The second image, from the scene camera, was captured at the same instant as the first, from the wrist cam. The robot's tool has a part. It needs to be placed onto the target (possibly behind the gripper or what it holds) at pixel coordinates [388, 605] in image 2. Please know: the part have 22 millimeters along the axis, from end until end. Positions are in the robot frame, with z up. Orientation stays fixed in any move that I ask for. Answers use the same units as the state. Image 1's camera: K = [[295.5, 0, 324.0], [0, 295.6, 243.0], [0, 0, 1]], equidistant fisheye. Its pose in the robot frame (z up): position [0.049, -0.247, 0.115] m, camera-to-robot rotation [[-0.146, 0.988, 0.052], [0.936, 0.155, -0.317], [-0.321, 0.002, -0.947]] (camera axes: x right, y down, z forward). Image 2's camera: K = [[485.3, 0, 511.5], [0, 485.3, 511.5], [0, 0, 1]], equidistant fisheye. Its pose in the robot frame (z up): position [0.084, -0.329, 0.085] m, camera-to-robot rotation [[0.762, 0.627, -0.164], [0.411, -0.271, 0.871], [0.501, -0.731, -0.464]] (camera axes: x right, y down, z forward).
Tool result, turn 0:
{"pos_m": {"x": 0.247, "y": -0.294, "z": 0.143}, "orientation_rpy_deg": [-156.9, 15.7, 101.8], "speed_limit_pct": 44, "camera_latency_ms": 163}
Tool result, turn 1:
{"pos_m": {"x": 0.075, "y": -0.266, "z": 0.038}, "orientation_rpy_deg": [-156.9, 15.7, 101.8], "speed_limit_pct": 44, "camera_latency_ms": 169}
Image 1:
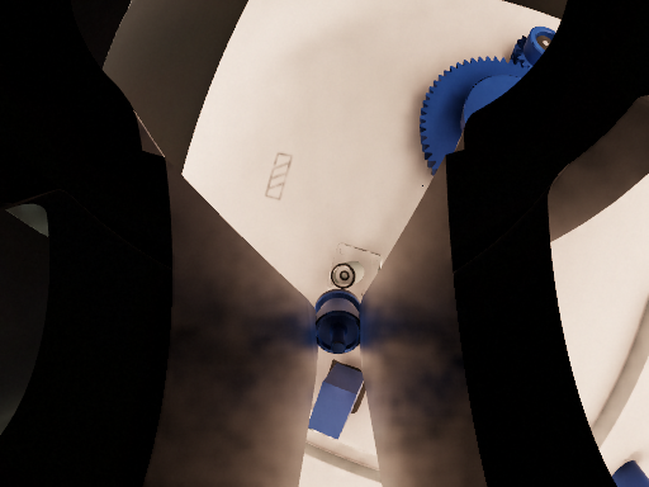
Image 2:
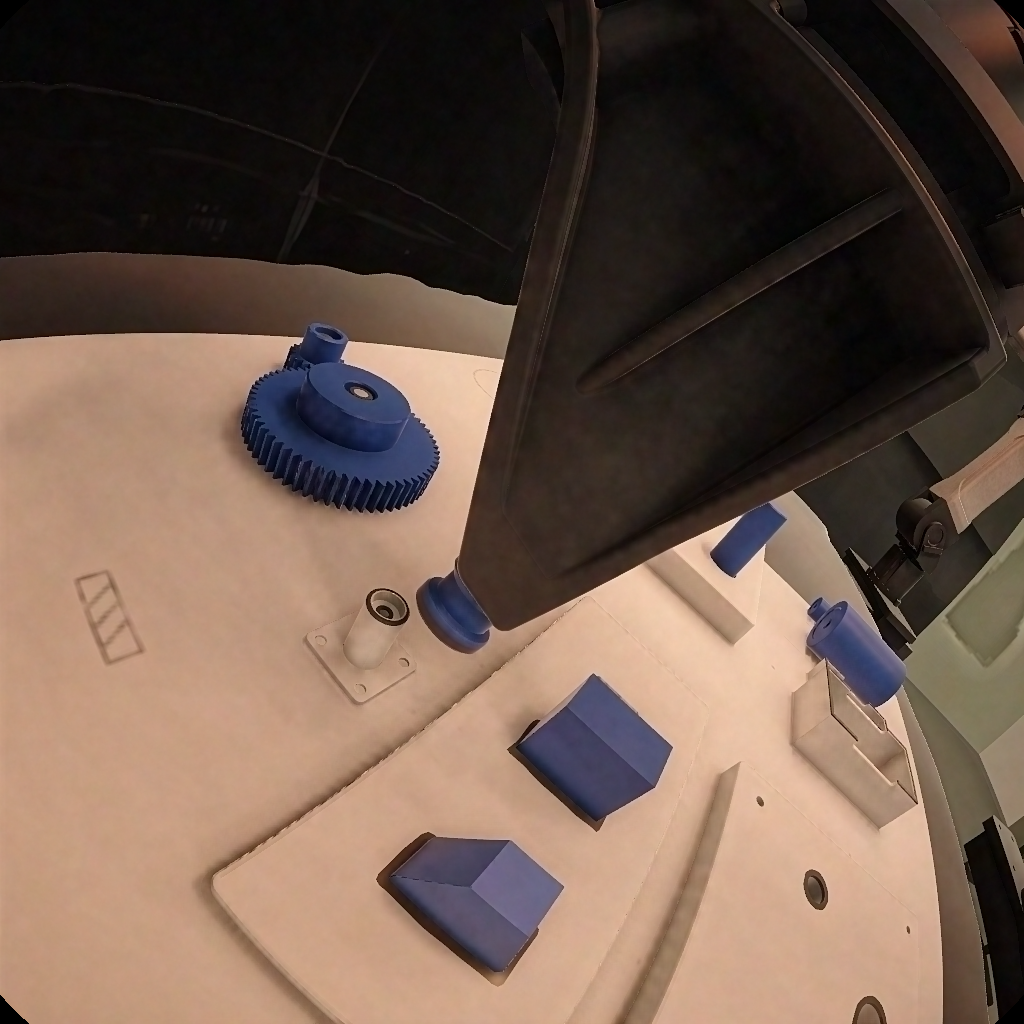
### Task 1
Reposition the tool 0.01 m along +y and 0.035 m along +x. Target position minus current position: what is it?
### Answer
{"x": 0.035, "y": 0.010, "z": 0.000}
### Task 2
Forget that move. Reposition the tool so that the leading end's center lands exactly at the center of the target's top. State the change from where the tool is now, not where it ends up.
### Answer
{"x": -0.010, "y": -0.002, "z": -0.005}
